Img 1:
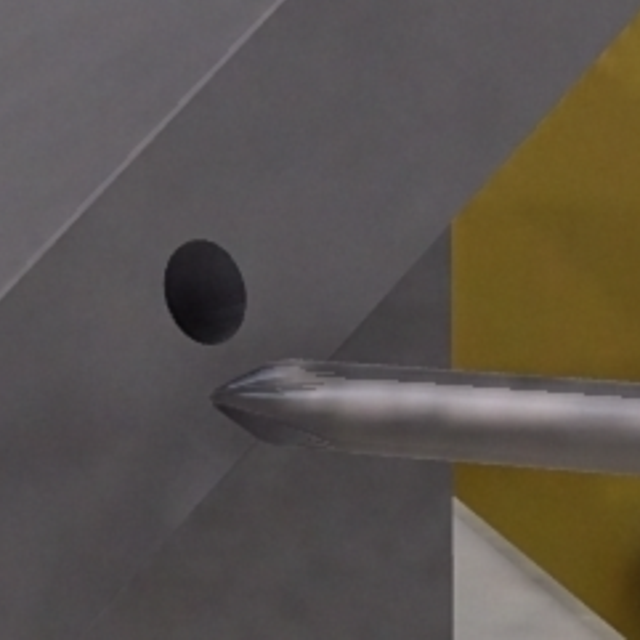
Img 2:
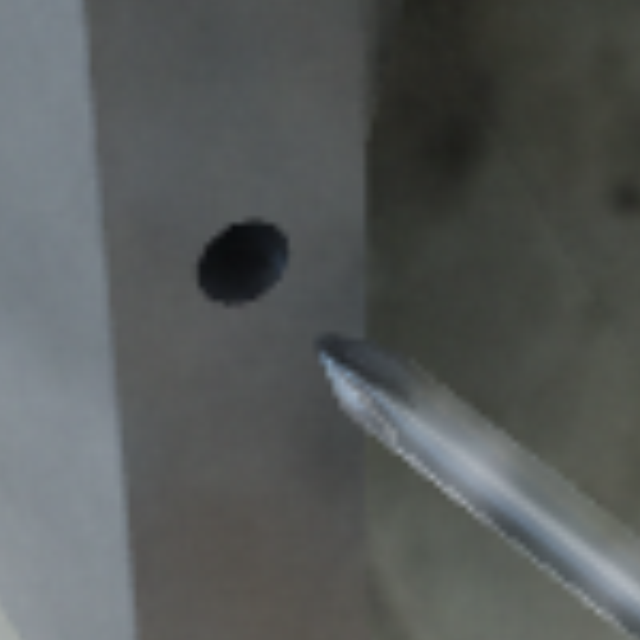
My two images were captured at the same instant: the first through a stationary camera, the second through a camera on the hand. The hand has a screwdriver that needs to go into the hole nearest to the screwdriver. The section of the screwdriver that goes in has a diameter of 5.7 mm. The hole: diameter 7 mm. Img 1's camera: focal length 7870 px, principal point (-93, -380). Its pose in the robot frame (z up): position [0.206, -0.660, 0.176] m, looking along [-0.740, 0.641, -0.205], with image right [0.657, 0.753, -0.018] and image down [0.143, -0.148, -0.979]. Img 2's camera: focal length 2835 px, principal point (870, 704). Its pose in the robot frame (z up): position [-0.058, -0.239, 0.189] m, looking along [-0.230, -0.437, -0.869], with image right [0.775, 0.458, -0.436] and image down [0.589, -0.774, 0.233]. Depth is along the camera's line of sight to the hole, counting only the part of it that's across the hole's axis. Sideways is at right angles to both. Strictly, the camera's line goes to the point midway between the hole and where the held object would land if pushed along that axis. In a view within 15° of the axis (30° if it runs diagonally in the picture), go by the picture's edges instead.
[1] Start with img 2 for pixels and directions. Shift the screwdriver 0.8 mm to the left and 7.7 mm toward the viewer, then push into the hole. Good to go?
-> Not yet. Swing the screwdriver's back end 11 deg to the left and 8 deg toward the viewer, pivoting on its leading end. Then make that move, and slide it straight in.
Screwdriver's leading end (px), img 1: (214, 397)
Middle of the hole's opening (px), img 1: (205, 292)
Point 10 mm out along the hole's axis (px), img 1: (303, 266)
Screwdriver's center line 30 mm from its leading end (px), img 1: (565, 422)
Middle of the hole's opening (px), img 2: (243, 263)
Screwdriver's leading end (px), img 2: (319, 340)
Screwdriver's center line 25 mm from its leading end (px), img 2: (557, 527)
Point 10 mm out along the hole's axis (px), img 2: (307, 343)
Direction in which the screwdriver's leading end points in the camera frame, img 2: [-0.73, -0.56, 0.39]
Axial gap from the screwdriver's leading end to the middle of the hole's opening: 2.7 mm
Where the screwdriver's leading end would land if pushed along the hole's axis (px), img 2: (302, 319)
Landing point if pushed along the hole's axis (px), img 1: (188, 404)
